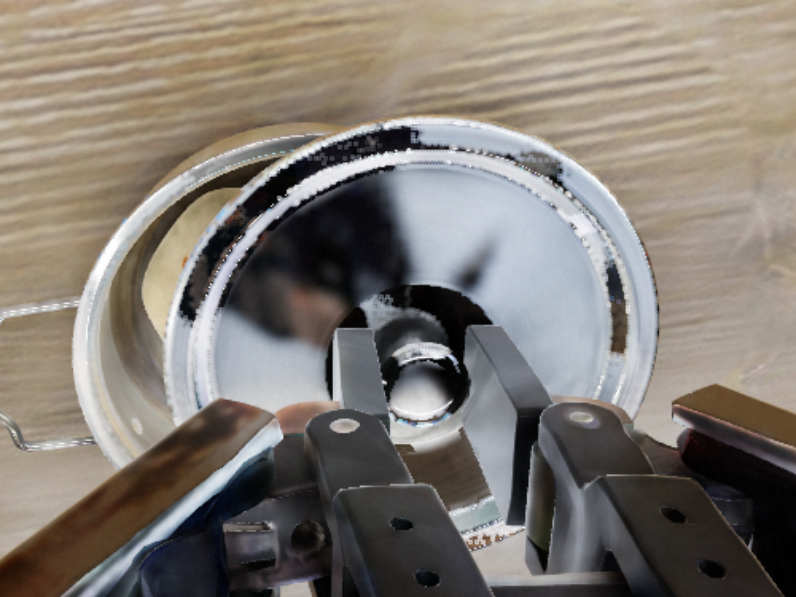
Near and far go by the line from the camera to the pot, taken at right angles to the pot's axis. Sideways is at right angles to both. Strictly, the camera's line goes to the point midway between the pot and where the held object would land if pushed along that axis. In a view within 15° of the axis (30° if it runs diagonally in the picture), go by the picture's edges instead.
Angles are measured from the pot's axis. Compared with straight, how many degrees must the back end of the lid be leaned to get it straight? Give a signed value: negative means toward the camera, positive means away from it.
+5°

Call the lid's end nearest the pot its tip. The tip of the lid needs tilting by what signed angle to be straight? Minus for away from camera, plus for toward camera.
+5°

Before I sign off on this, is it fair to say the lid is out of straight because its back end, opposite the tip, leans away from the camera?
No

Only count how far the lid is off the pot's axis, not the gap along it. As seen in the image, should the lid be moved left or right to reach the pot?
Left
